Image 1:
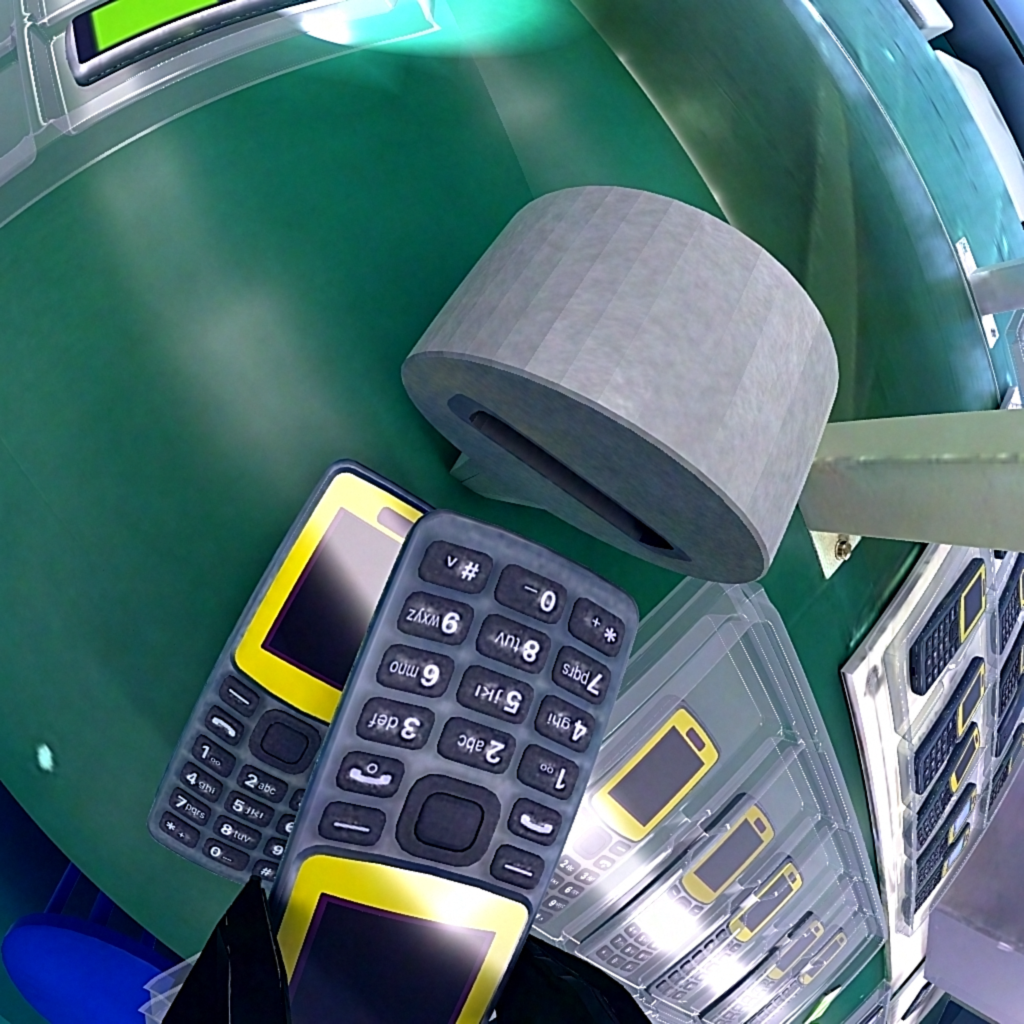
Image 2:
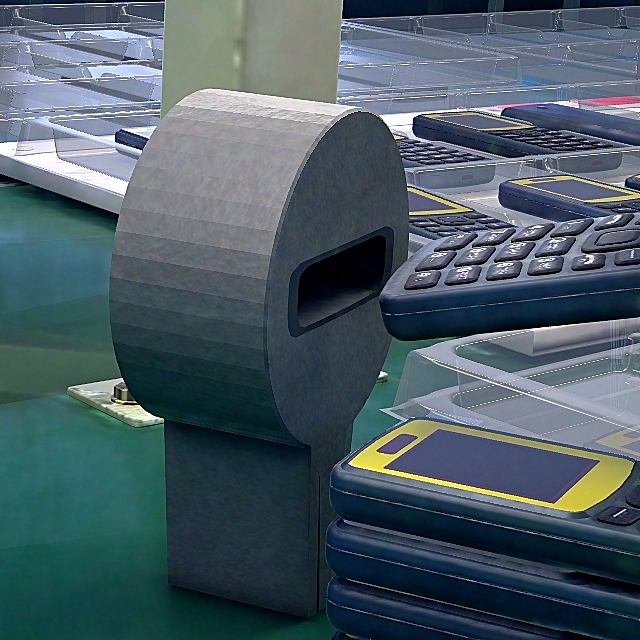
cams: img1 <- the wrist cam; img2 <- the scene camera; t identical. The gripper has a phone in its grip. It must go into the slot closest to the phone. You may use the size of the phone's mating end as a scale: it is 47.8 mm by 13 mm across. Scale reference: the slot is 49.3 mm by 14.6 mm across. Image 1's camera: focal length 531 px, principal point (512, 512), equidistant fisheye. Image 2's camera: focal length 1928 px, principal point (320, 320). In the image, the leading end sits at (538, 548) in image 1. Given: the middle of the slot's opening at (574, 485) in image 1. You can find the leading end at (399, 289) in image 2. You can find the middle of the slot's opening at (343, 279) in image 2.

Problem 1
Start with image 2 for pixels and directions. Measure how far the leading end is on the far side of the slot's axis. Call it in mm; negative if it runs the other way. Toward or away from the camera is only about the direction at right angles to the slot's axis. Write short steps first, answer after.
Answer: Image 2: leading end at (399, 289), slot at (343, 279)
Image 1: leading end at (538, 548), slot at (574, 485)
Let g be the gap along the axis, d the offset away from image 2's camera, and s the offset downward in image 2
s ≈ 0.0 mm
In image 2 it looks 13.1 mm out along the axis: 0.92 g + 0.39 d = 13.1
In image 1 it looks -0.1 mm across the axis (right is positive): 0.79 d - 0.61 s = -0.1
Solving: g = 14.3 mm, d = -0.1 mm
Answer: -0.1

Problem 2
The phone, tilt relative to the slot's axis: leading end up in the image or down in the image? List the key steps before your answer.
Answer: Leading end at (399, 289)
50 mm back along its center line: (609, 264)
If it were straight, that would be at (606, 323)
The difference has a component of 58.9 px up in the image
At about 4.5 px/mm, that's 58.9 / 4.5 = 13.1 mm
Its back end leans asin(13.1 / 50) = 15° that way, so its leading end points down in the image
Answer: Down

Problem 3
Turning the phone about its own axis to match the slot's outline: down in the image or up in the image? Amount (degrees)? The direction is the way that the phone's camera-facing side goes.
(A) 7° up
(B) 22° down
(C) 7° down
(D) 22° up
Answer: A

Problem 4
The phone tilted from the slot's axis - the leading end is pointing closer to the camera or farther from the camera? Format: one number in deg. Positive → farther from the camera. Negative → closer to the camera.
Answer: -2

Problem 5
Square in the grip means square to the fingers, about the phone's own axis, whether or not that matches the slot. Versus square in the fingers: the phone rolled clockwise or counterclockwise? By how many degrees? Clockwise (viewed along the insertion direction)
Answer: Counterclockwise, 9°
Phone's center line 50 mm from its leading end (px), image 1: (447, 797)
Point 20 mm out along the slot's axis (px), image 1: (523, 573)
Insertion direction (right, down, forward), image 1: [0.51, -0.85, 0.14]
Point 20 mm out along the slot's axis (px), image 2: (421, 292)
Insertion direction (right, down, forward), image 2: [-0.90, -0.16, 0.40]
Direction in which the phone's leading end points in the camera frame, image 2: [-0.92, 0.10, 0.37]
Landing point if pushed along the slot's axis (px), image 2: (343, 279)
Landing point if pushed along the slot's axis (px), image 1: (574, 485)

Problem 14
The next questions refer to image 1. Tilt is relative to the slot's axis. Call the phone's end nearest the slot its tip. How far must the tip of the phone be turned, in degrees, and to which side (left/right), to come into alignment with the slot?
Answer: 10 degrees, right

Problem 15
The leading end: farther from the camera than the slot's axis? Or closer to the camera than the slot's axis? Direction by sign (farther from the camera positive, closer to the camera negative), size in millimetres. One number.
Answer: -0.1
